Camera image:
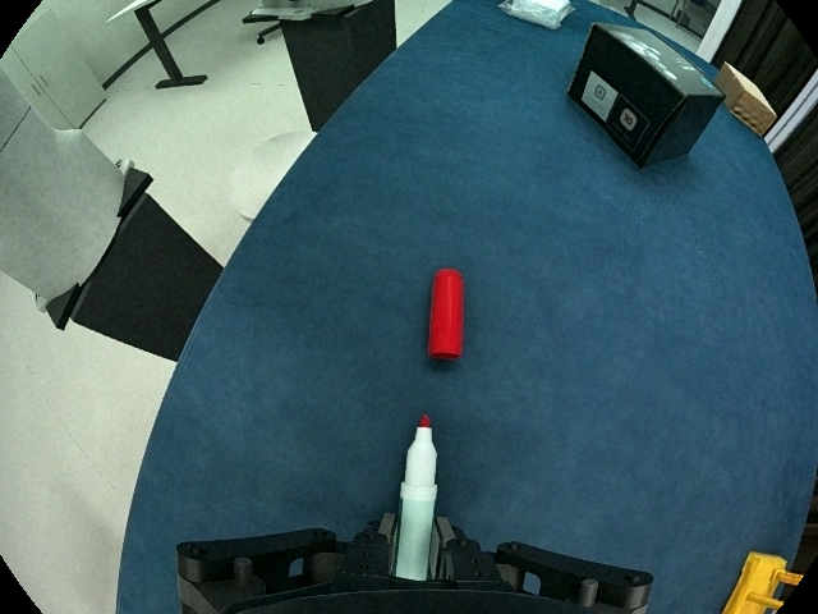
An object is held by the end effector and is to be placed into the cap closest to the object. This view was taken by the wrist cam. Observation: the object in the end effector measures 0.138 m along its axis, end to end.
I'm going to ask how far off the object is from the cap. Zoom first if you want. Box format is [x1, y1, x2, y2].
[350, 330, 510, 490]
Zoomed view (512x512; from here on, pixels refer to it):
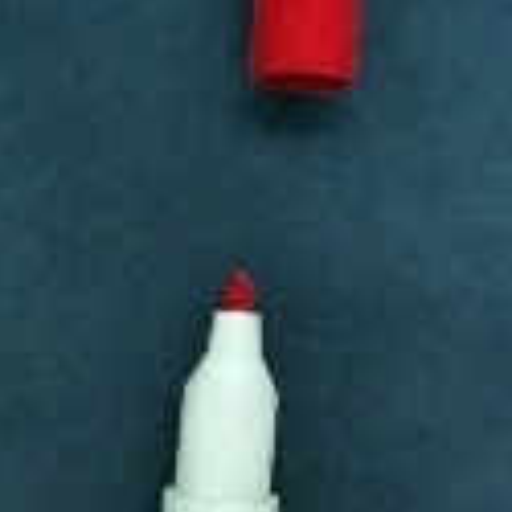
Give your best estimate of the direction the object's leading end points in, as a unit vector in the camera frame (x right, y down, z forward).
[0.09, -0.93, 0.37]
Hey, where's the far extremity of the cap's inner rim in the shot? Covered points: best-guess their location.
x=301, y=90
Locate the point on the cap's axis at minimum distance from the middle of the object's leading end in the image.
x=290, y=274
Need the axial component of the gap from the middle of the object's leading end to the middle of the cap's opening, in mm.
30.2 mm
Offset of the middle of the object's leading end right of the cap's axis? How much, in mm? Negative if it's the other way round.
-7.5
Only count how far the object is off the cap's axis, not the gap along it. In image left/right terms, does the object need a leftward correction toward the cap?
No
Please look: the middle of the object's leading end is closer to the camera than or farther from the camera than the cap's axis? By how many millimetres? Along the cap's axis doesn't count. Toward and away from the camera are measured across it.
Hard to tell from this view: somewhere between 12.0 mm closer and 1.0 mm farther. A closer look or another angle would help.
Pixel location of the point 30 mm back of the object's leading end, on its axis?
x=224, y=465
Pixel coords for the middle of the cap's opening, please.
x=302, y=82
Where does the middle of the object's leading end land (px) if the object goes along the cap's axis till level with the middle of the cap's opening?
x=255, y=76
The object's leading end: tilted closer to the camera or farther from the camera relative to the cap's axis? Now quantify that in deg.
farther, 2 deg
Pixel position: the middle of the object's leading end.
x=241, y=270
